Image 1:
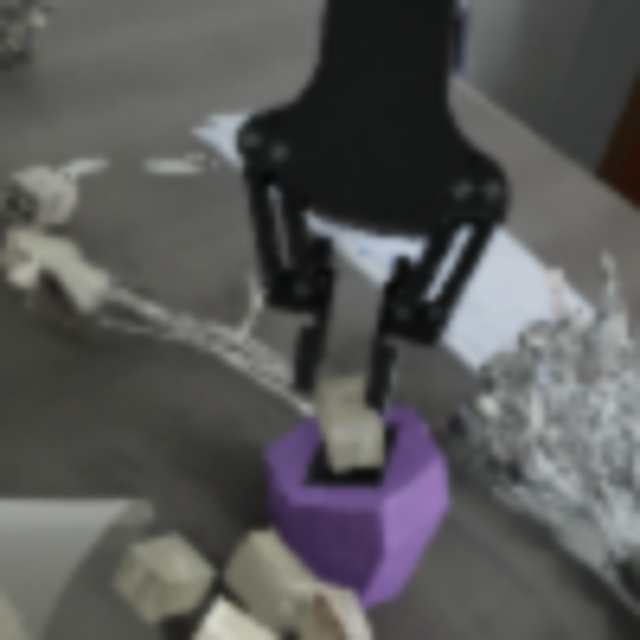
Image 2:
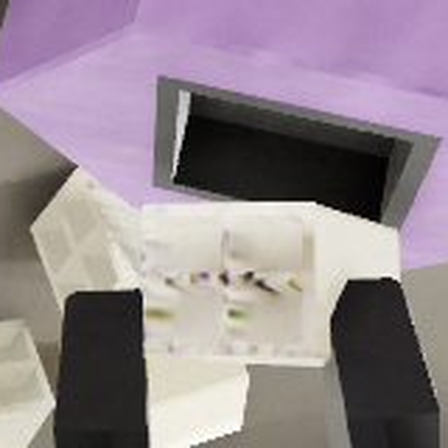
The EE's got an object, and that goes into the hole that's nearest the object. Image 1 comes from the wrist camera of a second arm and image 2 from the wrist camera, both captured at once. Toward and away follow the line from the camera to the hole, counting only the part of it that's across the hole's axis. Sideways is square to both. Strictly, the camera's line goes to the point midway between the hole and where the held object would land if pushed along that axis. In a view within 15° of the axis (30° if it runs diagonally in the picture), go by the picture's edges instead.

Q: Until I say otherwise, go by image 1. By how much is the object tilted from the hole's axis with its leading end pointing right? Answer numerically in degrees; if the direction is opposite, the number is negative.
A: -7
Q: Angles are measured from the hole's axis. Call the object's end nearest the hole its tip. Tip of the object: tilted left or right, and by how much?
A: Left by 7°
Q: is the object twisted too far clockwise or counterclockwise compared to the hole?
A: counterclockwise
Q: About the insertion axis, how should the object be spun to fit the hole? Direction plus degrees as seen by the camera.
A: CW 25°
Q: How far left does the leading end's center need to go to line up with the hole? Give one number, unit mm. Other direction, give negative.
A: 0.2
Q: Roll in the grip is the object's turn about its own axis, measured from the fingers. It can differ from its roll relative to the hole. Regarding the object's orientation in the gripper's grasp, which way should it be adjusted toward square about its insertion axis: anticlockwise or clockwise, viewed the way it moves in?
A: Clockwise
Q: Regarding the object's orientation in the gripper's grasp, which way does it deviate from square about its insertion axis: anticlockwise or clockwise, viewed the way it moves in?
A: Anticlockwise
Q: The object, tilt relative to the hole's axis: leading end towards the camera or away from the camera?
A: Away
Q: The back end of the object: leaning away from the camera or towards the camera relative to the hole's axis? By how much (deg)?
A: 14° towards
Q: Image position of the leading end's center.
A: (350, 438)
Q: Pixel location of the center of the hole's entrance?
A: (352, 454)
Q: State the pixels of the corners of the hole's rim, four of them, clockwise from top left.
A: (329, 427), (393, 428), (375, 483), (310, 481)
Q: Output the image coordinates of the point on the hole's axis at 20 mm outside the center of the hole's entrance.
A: (342, 398)
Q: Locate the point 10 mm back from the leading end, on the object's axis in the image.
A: (349, 414)
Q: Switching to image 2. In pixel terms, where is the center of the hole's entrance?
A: (284, 164)
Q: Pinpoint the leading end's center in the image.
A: (274, 216)
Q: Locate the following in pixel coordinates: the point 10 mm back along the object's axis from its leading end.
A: (274, 322)
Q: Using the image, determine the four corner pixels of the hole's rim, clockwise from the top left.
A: (179, 90), (414, 142), (377, 230), (172, 183)
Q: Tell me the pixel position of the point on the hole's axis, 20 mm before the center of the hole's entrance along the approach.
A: (246, 363)
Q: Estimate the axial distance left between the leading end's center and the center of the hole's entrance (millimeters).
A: 5.6
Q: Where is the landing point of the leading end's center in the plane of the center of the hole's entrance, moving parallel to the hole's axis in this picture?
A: (284, 162)
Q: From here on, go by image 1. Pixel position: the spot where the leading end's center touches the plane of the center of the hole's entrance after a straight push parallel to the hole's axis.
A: (352, 453)
